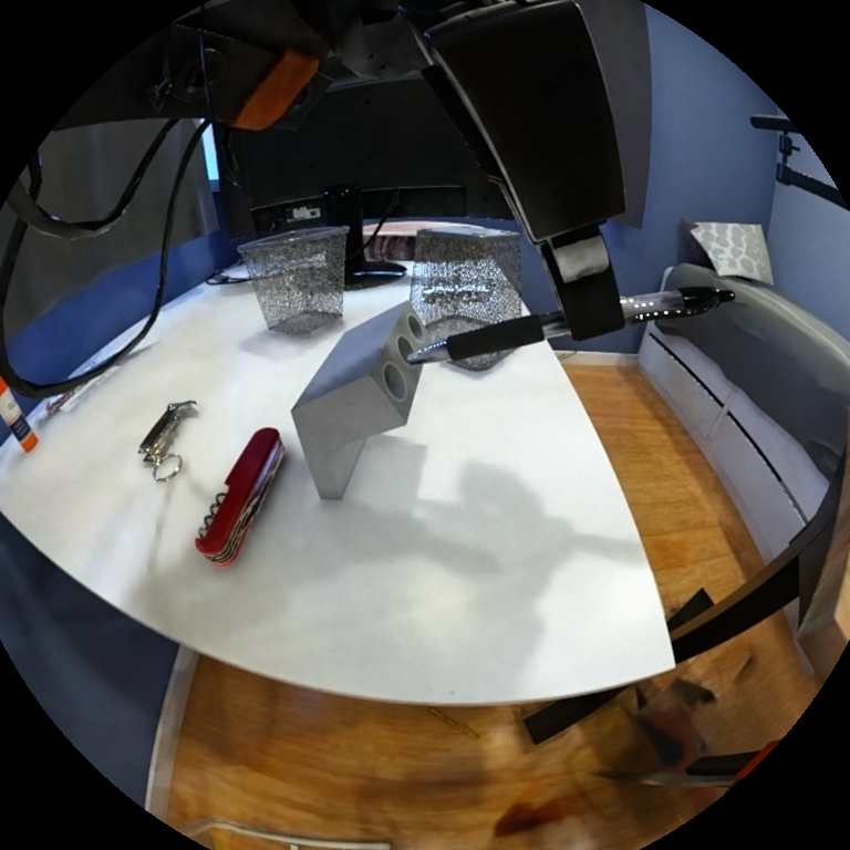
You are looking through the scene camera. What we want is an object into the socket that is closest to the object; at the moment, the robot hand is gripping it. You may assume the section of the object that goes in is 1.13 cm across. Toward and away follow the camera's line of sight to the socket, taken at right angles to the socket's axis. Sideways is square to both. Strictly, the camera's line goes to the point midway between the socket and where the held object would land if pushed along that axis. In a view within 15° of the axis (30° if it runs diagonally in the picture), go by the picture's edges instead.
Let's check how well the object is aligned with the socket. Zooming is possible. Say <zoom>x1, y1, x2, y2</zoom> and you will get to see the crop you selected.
<zoom>350, 300, 490, 440</zoom>
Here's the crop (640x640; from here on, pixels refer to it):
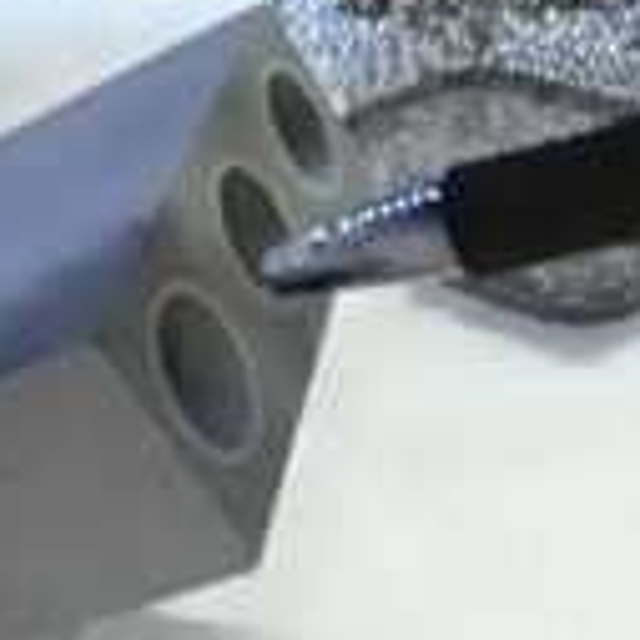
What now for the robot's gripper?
Tilt the object's back end 6.5° toward the top of the picture, pivoting on its leading end. Move the object 4.1 mm toward the top of the picture and 2.8 mm further from the camera. Then guide it straight in.
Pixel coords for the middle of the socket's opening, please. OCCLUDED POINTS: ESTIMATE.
(260, 234)
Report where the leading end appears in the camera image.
(272, 275)
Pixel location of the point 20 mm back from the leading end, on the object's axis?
(469, 222)
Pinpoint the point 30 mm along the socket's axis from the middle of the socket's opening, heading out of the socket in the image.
(541, 118)
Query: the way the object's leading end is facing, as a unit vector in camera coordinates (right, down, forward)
[-0.91, 0.17, 0.38]
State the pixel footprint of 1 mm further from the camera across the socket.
4.2
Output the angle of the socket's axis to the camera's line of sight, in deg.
65.7
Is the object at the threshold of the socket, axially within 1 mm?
Yes
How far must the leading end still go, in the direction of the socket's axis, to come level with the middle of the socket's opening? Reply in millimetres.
0.8 mm
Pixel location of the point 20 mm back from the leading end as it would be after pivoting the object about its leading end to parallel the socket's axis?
(460, 199)
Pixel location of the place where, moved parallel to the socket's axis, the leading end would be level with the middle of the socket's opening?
(265, 278)
